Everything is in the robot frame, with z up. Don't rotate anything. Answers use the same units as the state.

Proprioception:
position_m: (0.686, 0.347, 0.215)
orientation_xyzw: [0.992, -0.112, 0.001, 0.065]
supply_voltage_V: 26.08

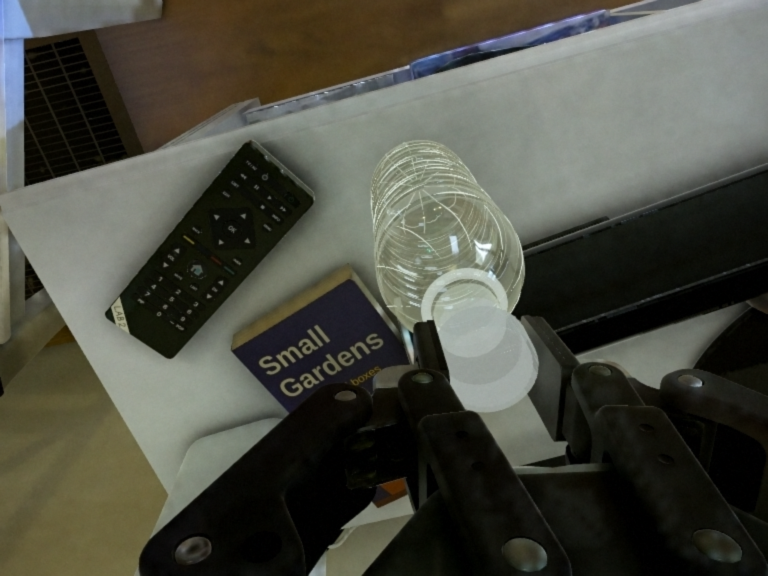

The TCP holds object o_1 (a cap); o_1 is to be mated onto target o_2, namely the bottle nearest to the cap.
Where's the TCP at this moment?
(0.686, 0.347, 0.215)
